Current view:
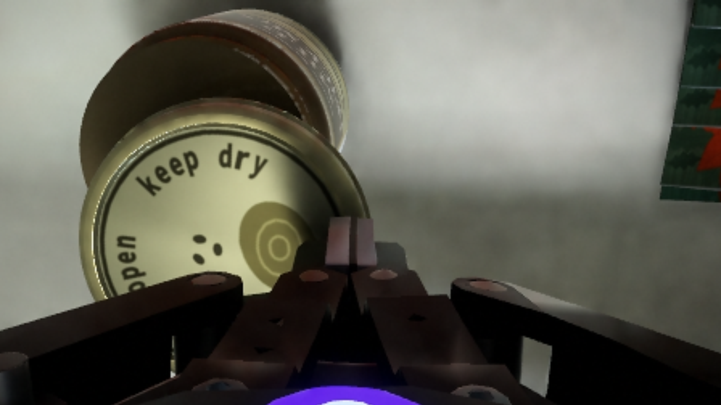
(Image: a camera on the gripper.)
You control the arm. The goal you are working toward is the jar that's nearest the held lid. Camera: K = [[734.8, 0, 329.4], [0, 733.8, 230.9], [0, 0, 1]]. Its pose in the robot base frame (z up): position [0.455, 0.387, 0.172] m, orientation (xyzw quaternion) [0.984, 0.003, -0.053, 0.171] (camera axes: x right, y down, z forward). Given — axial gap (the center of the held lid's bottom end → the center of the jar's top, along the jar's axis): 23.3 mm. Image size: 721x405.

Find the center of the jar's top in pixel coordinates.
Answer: [193, 161]

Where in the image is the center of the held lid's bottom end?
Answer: [228, 243]

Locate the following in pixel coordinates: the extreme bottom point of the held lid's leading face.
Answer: [233, 373]

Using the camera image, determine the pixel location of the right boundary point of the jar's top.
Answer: [312, 165]

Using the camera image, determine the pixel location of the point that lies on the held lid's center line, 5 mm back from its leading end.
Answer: [225, 248]

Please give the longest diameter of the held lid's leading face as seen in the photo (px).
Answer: 290

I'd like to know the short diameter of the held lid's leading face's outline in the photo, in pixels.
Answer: 271

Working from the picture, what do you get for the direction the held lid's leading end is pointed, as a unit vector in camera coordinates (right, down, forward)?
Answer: [0.05, -0.28, 0.96]

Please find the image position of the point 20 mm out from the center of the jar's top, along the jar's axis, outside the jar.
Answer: [171, 181]

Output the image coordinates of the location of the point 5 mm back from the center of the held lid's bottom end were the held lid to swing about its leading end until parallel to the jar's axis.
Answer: [224, 250]

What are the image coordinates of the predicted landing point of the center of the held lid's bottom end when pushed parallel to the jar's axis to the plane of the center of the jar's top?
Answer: [248, 214]

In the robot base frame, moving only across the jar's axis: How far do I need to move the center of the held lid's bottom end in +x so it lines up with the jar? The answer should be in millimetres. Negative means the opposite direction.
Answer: -15

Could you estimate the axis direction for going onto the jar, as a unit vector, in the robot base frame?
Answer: [0.00, 0.00, -1.00]

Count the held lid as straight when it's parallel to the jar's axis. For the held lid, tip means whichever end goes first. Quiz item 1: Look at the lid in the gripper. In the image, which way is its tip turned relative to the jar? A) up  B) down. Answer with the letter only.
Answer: B

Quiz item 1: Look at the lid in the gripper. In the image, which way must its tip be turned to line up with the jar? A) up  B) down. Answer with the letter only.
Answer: A

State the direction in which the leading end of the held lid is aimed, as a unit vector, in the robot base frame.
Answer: [-0.05, -0.07, -1.00]

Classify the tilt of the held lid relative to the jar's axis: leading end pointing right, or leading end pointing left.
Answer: Left

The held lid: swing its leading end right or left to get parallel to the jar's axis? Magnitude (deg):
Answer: 3 degrees right

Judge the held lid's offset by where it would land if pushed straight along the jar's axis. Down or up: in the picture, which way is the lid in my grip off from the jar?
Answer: down
